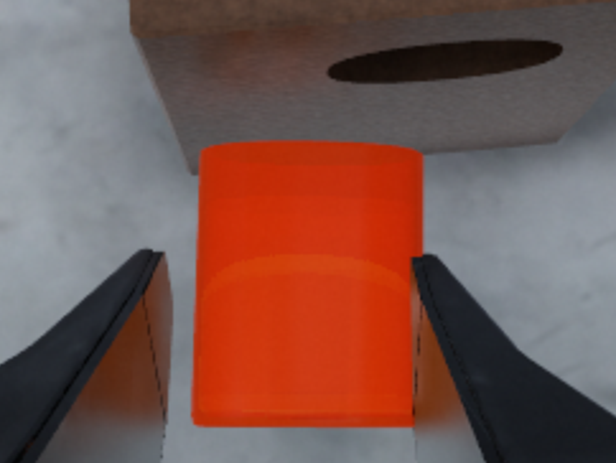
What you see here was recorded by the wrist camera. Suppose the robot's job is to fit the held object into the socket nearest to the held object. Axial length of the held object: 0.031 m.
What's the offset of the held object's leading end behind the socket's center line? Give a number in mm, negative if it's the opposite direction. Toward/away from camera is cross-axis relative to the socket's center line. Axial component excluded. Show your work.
Leading end at (312, 153), socket at (445, 62)
Gap along the axis ≈ 8.5 mm
Pushed straight in, it lands at (306, 83)
Its miss has a component of 6.6 px away from the viewer
Scale that way ≈ 2.17 px/mm
Offset = 6.6 / 2.17 = 3.0 mm
Answer: +3.0
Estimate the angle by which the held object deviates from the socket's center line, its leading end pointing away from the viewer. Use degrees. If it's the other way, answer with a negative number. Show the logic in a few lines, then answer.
If it were straight, the held object would be seen about 78° from end-on
It's seen about 78° from end-on
Its back end leans 78 - 78 = 0°
Answer: 0
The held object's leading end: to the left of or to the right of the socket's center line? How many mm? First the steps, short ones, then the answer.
Leading end at (312, 153), socket at (445, 62)
Gap along the axis ≈ 8.5 mm
Pushed straight in, it lands at (306, 83)
Its miss has a component of 140.7 px to the left
Scale that way ≈ 8.49 px/mm
Offset = 140.7 / 8.49 = 16.6 mm
Answer: 16.6 mm left
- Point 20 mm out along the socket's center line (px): (465, 232)
